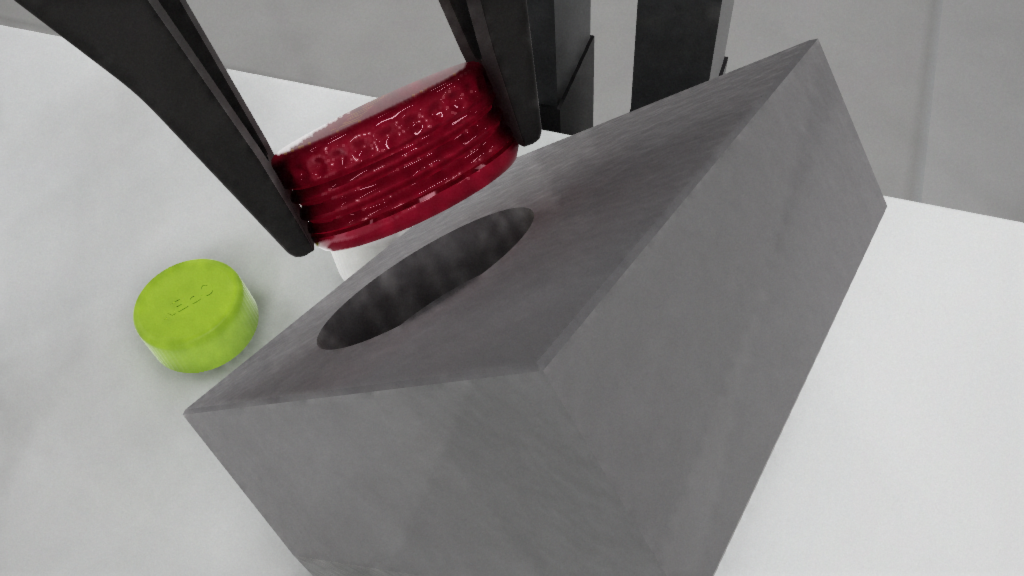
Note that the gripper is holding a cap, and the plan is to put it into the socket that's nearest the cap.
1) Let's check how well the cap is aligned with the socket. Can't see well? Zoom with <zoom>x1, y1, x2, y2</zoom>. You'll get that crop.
<zoom>180, 0, 730, 550</zoom>
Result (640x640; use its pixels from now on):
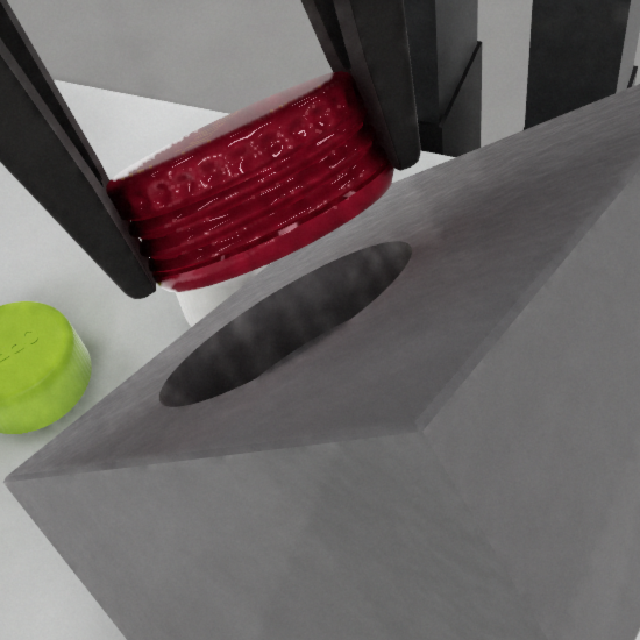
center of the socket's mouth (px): x=284, y=318
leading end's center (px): x=278, y=232
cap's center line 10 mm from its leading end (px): x=247, y=169
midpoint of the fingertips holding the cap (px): x=274, y=223
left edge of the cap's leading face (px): x=160, y=290
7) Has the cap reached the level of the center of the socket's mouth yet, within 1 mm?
no
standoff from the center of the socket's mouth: 11 mm
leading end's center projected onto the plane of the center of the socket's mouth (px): x=318, y=297
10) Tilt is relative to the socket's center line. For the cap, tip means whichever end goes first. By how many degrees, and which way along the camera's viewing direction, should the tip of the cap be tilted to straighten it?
3° toward the camera
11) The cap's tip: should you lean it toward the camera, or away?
toward
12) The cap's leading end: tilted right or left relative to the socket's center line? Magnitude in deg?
5 degrees left
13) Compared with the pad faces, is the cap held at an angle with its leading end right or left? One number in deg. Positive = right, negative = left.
0
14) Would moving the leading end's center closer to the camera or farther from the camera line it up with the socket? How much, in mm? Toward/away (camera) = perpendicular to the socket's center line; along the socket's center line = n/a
1 mm closer
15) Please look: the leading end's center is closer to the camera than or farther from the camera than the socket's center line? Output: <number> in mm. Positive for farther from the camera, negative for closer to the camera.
1
